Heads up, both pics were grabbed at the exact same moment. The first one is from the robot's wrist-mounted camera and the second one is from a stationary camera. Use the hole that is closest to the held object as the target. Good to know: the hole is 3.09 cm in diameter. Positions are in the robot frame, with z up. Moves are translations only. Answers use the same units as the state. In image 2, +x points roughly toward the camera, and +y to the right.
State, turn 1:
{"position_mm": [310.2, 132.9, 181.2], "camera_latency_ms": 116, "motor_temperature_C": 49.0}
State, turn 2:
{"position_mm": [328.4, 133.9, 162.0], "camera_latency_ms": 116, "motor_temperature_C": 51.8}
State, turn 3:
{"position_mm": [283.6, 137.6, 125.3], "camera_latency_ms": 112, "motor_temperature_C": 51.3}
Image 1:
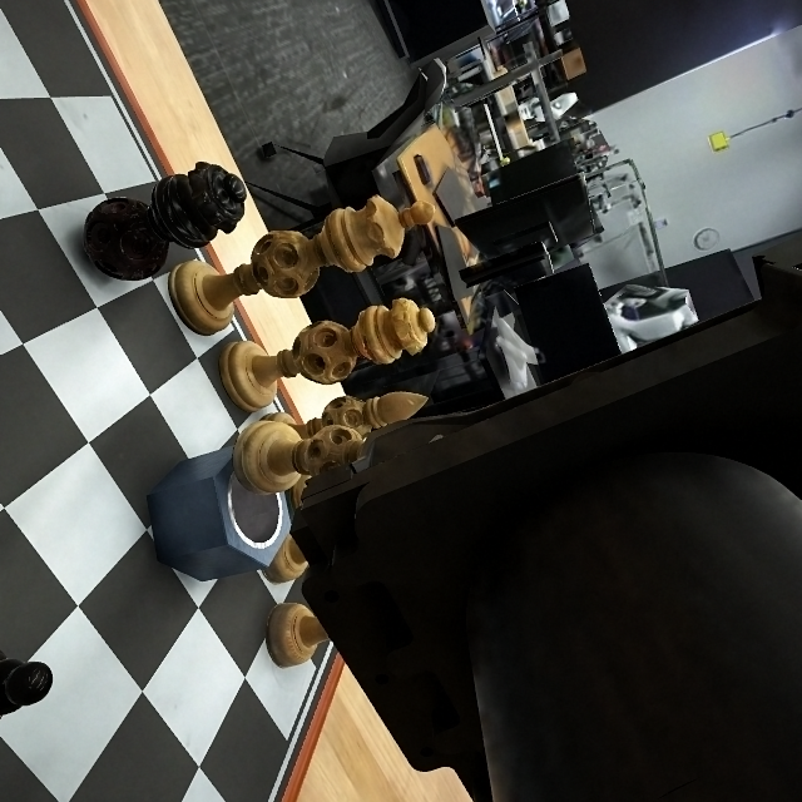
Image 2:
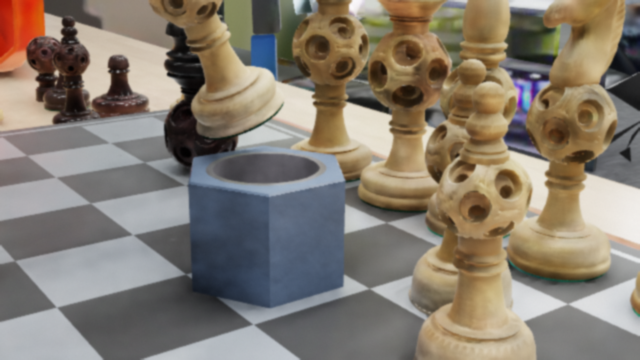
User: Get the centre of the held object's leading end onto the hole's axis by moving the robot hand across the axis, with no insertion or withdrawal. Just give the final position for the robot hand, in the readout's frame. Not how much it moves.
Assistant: [298.5, 146.8, 125.3]
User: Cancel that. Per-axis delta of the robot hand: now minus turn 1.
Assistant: [-26.6, 4.7, -55.9]
